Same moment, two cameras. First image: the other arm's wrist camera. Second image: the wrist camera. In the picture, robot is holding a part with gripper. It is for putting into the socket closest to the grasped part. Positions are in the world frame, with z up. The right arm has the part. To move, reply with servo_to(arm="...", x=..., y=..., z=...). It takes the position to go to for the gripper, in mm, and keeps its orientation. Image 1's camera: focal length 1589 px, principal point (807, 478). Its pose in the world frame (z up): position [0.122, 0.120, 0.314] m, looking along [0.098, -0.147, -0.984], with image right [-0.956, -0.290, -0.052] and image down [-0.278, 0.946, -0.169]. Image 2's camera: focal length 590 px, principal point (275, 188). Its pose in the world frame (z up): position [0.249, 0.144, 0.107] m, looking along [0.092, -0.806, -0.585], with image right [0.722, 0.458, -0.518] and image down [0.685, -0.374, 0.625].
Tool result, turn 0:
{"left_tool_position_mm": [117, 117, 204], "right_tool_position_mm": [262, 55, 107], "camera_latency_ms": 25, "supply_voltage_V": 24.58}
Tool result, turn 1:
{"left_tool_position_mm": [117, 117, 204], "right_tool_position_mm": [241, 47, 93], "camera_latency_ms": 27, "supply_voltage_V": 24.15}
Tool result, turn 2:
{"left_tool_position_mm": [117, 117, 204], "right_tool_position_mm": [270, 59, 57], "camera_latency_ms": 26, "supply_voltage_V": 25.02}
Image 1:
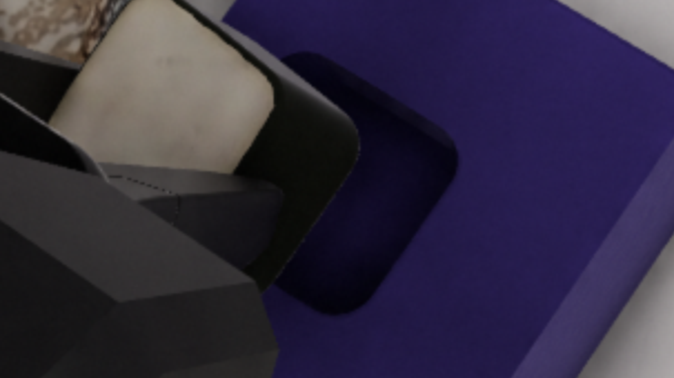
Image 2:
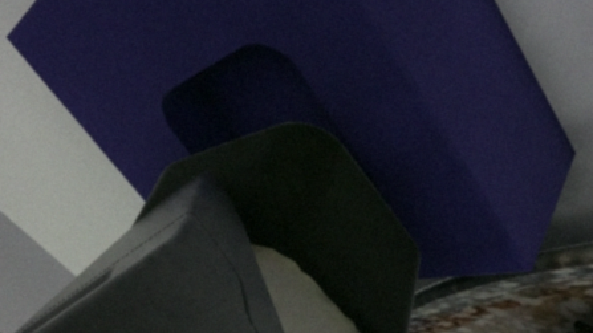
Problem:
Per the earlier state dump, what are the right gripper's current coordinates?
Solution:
[270, 59, 57]
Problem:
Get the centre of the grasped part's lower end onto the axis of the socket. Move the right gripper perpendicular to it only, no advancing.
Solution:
servo_to(arm="right", x=260, y=55, z=57)
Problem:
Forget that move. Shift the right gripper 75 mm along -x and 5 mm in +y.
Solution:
servo_to(arm="right", x=195, y=64, z=57)
